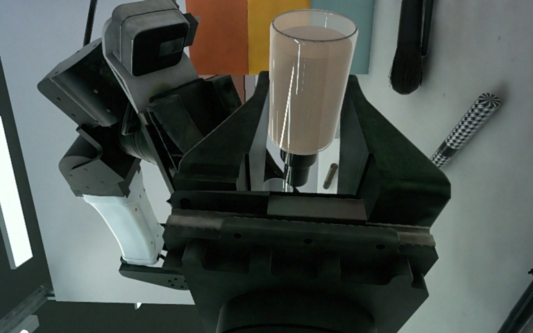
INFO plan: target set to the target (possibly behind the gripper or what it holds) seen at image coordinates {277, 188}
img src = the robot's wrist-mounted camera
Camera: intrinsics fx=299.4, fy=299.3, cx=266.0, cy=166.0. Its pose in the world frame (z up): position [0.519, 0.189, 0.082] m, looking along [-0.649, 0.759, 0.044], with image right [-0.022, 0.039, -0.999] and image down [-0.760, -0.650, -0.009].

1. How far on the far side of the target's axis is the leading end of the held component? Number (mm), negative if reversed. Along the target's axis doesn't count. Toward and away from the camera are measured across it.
-5.6
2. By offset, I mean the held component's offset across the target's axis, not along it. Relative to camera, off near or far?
Near
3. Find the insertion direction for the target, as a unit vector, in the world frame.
[-1.00, 0.00, 0.05]
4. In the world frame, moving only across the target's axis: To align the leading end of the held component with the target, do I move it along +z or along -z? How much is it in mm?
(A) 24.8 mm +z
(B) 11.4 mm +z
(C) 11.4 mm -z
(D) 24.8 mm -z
B
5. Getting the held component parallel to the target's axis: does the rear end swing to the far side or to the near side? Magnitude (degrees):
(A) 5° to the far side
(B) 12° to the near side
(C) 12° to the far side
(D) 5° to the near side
A
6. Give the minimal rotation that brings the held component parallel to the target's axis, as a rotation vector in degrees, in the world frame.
[0, 1, 5]
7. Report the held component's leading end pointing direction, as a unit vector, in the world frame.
[-1.00, 0.08, 0.04]
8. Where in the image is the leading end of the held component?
(295, 178)
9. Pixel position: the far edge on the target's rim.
(278, 178)
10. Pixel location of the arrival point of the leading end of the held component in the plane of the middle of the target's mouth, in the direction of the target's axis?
(293, 196)
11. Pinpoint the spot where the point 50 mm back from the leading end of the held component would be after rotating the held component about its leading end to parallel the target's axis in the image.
(304, 111)
